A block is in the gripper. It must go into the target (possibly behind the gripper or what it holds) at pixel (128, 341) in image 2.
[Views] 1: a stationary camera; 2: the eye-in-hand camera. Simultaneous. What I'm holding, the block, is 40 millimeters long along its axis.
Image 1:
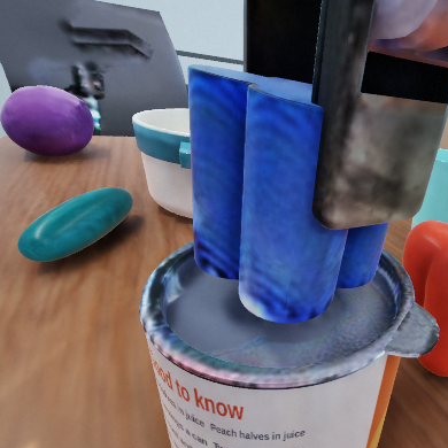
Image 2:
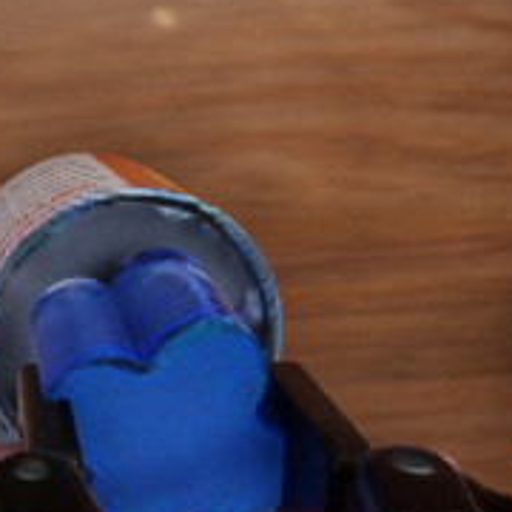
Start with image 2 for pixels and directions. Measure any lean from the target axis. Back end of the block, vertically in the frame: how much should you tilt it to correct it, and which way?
3°, up
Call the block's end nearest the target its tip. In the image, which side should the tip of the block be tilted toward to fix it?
Left
